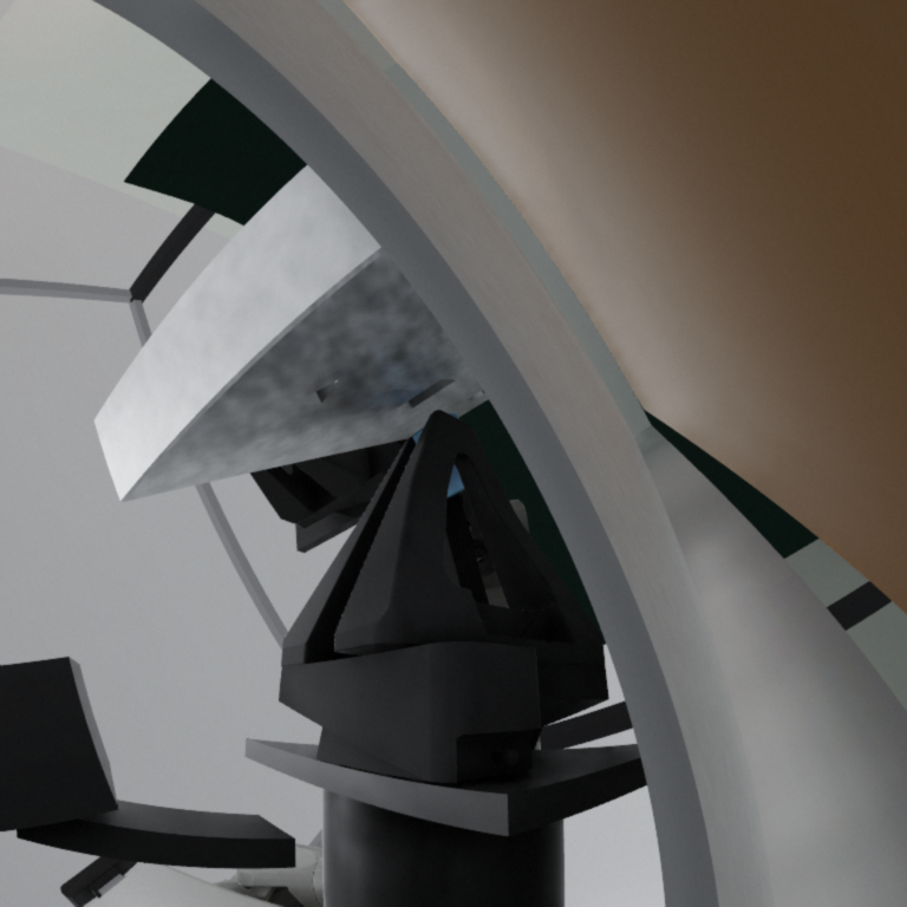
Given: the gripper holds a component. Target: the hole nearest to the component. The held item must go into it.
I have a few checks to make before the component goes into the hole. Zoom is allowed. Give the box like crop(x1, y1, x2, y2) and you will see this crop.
crop(360, 350, 480, 470)
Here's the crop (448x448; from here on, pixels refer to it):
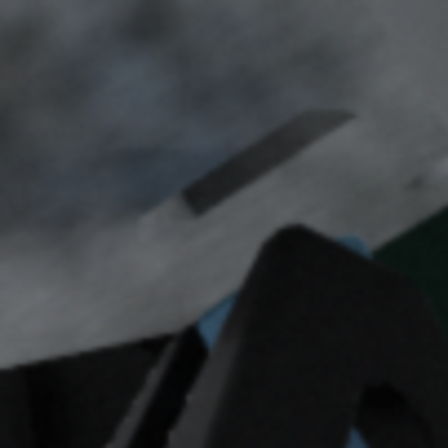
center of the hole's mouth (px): x=248, y=167
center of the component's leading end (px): x=271, y=272
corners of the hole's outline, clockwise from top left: x=131, y=223, x=307, y=109, x=361, y=113, x=195, y=218
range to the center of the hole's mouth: 15.1 cm
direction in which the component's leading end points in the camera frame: [-0.48, -0.87, 0.08]
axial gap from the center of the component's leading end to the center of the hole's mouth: 9 mm
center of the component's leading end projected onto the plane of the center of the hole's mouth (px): x=221, y=182
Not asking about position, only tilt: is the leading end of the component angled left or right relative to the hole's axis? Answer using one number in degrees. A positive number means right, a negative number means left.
0
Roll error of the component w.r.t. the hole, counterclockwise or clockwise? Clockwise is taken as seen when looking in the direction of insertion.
counterclockwise
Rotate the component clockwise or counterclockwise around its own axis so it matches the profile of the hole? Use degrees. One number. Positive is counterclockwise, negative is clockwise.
-8
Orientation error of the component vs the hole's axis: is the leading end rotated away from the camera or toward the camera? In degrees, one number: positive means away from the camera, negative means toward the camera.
1
